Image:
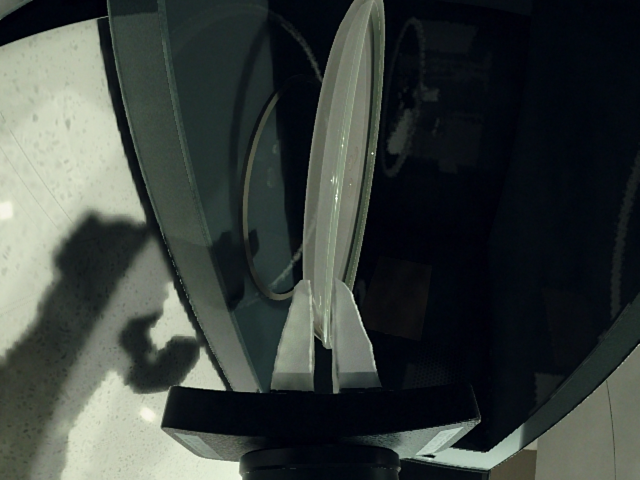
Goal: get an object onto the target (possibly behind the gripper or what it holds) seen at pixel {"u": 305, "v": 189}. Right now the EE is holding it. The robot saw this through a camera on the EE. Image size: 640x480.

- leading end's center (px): (345, 167)
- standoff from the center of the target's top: 0.0288 m
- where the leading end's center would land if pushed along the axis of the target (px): (312, 164)
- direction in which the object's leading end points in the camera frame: [-0.97, -0.16, 0.17]
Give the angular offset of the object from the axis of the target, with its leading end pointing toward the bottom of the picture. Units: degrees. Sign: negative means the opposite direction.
0
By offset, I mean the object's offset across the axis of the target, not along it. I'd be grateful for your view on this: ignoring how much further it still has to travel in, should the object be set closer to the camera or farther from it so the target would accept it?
closer
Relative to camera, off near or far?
Far
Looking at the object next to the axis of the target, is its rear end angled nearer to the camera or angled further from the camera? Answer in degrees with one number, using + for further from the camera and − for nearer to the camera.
8
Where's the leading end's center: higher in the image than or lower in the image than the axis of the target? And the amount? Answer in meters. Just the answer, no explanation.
higher, 0.0217 m
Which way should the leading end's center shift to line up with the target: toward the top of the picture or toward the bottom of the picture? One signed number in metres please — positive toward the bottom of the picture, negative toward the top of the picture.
0.0217
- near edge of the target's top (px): (243, 188)
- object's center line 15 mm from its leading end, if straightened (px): (362, 170)
